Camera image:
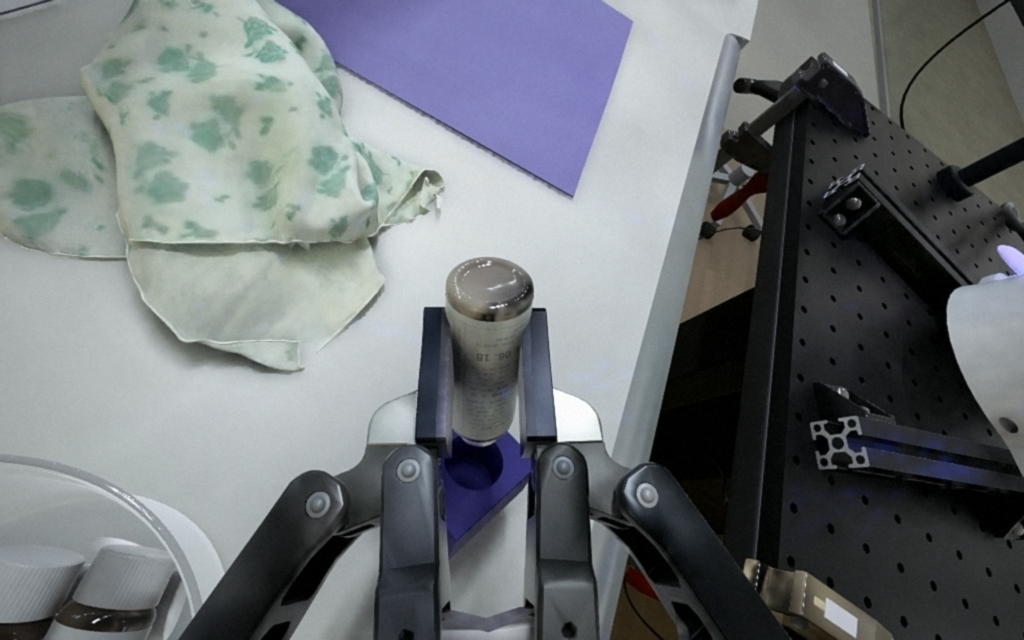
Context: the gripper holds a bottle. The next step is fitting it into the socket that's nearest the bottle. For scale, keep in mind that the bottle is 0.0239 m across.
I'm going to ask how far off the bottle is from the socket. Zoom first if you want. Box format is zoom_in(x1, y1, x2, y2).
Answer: zoom_in(330, 220, 690, 580)
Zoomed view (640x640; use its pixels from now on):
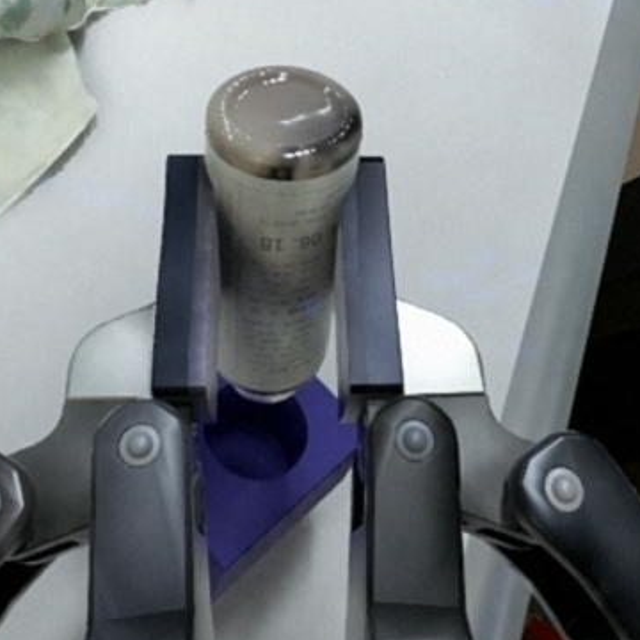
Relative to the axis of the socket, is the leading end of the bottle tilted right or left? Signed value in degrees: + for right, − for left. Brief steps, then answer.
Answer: Leading end at (266, 368)
50 mm back along its center line: (279, 201)
If it were straight, that would be at (331, 211)
The difference has a component of 52.0 px left
At about 6.02 px/mm, that's 52.0 / 6.02 = 8.6 mm
Its back end leans asin(8.6 / 50) = 10° that way, so its leading end points right
Final answer: 10
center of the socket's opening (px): (256, 427)
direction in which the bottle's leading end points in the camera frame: [-0.09, 0.72, 0.69]
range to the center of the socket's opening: 18.8 cm
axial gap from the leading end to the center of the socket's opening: 23.2 mm
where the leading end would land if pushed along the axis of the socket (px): (244, 421)
